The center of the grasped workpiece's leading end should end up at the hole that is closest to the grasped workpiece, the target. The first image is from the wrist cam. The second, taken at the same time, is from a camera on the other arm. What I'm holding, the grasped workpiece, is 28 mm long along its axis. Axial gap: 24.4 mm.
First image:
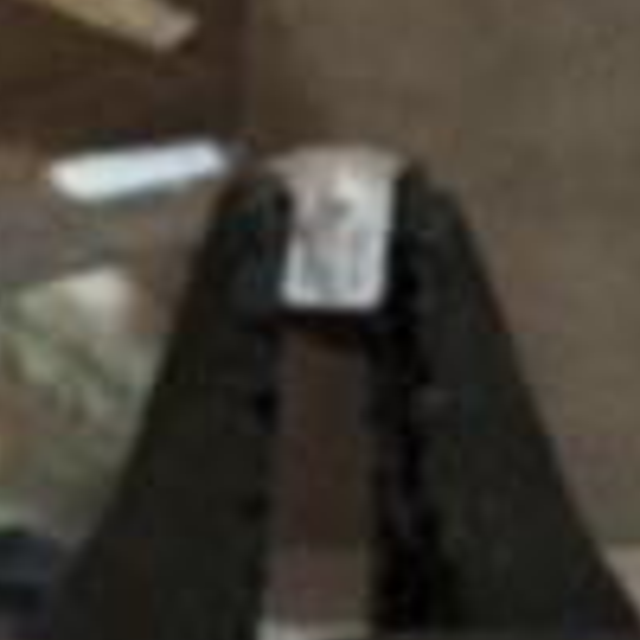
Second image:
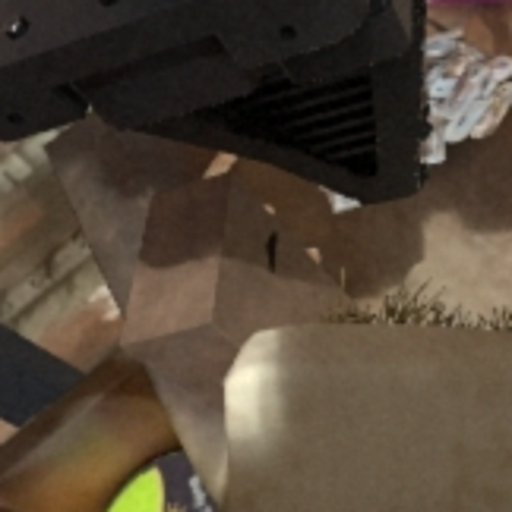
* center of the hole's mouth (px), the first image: (348, 330)
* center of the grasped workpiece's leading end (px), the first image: (326, 300)
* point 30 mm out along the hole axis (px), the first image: (368, 177)
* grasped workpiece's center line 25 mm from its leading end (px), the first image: (339, 173)
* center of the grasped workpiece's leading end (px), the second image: (334, 200)
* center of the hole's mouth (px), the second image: (271, 249)
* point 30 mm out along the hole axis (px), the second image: (368, 222)
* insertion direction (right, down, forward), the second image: [-0.92, 0.26, 0.30]
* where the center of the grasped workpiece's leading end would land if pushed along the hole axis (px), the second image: (255, 222)
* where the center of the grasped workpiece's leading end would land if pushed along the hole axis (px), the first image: (314, 412)

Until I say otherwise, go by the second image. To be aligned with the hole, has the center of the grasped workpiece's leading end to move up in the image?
no

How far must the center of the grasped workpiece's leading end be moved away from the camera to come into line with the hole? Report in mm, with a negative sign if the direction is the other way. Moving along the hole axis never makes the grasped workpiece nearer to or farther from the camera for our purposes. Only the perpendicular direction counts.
4.9

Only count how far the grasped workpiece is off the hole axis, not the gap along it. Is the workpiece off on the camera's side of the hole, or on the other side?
the camera's side

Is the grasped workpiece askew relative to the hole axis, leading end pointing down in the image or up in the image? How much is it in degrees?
down, 4°

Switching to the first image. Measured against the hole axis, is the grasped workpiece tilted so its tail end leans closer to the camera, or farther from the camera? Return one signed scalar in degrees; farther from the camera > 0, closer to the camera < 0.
-5
